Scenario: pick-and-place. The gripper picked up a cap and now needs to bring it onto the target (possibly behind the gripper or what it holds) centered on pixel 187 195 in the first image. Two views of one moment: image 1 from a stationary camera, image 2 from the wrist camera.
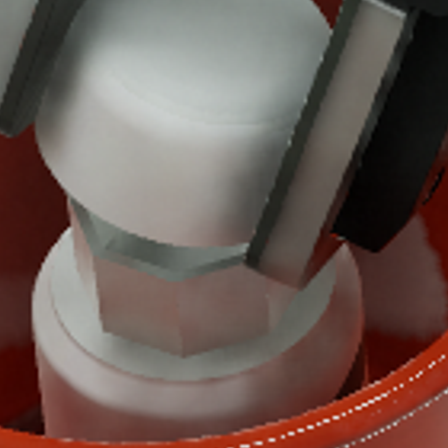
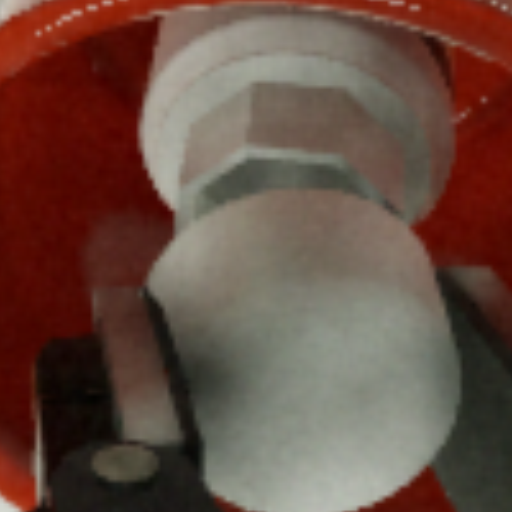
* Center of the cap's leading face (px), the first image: (180, 136)
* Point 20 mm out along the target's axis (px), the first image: (173, 65)
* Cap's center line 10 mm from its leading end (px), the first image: (199, 72)
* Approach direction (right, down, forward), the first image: [0.03, 0.72, 0.69]
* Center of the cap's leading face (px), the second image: (286, 315)
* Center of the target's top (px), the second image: (287, 238)
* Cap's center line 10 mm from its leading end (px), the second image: (305, 376)
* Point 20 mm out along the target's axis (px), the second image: (274, 367)
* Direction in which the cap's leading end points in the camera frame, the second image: [-0.06, -0.46, 0.88]
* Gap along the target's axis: 11 mm
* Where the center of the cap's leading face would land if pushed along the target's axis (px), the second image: (293, 248)
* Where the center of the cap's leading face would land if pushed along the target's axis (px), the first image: (187, 205)
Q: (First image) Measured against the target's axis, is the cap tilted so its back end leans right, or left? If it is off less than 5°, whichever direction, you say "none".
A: Right
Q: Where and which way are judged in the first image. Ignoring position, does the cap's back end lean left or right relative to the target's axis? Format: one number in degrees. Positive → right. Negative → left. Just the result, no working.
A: 16
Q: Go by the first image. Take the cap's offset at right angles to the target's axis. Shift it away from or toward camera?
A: Away
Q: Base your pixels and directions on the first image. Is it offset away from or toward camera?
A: Toward
